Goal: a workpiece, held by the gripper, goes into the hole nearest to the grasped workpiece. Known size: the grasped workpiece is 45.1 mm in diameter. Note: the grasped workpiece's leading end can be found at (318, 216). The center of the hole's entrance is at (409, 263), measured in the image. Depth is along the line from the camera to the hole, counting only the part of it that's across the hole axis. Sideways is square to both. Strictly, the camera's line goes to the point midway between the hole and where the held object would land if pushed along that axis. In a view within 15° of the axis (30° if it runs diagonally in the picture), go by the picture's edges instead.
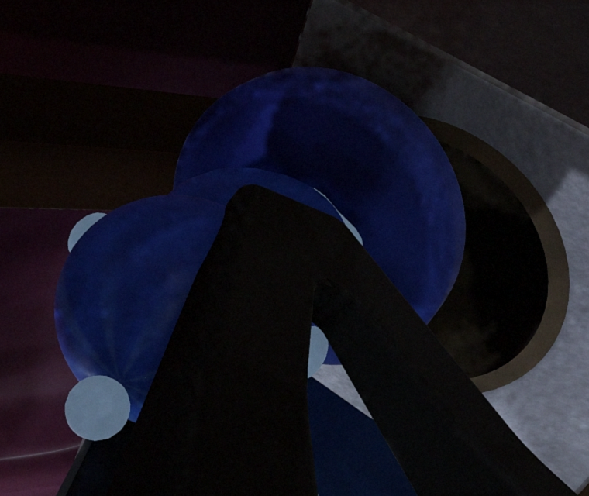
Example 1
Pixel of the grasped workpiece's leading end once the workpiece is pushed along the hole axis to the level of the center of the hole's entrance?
(363, 180)
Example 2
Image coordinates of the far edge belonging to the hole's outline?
(333, 327)
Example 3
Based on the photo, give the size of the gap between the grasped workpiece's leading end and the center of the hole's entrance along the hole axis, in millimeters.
15.3 mm
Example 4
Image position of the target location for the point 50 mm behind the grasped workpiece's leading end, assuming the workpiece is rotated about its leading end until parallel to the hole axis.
(81, 403)
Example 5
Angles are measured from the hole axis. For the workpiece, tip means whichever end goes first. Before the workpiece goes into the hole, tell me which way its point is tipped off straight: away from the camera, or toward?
Away
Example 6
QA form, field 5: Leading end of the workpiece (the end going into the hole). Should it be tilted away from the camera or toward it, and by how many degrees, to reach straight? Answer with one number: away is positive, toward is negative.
-8°
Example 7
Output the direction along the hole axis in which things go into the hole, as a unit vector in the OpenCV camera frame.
[0.53, -0.42, 0.73]
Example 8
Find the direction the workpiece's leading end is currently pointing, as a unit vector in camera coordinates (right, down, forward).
[0.44, -0.37, 0.82]
